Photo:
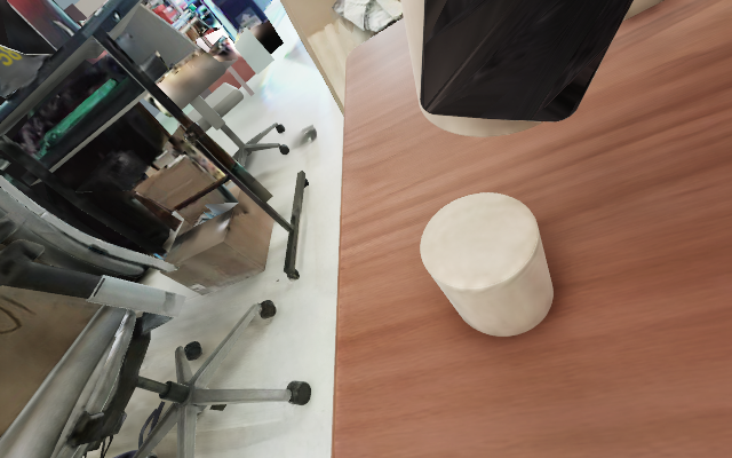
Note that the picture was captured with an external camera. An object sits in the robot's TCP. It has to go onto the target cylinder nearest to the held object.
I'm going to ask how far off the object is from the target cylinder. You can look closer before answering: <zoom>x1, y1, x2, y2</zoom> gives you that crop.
<zoom>292, 0, 732, 440</zoom>
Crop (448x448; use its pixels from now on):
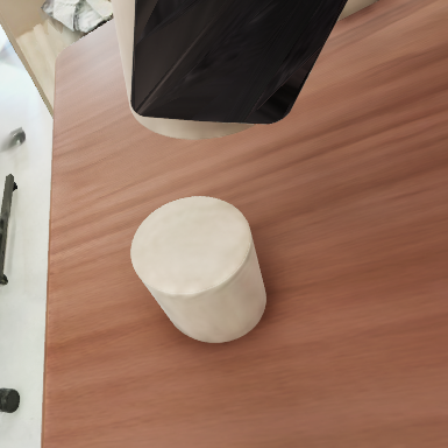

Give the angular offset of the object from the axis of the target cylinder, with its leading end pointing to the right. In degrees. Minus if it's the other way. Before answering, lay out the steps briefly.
Leading end at (204, 88)
10 mm back along its center line: (205, 34)
If it were straight, that would be at (191, 37)
The difference has a component of 14.4 px to the right
At about 6.75 px/mm, that's 14.4 / 6.75 = 2.1 mm
Its top leans asin(2.1 / 10) = 12° that way, so its leading end points to the left
Final answer: -12

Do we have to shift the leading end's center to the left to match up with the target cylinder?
yes

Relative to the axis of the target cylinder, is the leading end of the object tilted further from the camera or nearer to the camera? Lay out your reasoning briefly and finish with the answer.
Leading end at (204, 88)
10 mm back along its center line: (205, 34)
If it were straight, that would be at (191, 37)
The difference has a component of 2.9 px nearer to the camera
At about 2.5 px/mm, that's 2.9 / 2.5 = 1.2 mm
Its top leans asin(1.2 / 10) = 7° that way, so its leading end points further from the camera
Final answer: further

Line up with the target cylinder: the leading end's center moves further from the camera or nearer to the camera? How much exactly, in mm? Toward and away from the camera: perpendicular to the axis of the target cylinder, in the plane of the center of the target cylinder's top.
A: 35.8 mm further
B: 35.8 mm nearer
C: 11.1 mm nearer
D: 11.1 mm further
C

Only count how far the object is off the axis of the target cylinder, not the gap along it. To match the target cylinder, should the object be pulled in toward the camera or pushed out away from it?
Pulled in

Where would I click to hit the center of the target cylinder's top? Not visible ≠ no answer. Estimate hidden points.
(185, 239)

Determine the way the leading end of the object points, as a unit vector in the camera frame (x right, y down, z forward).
[0.28, 0.54, 0.79]

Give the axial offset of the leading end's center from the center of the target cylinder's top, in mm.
29.3

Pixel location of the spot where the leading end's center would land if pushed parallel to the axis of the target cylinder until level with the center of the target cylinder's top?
(230, 189)

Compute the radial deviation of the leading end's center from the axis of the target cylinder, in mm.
17.6
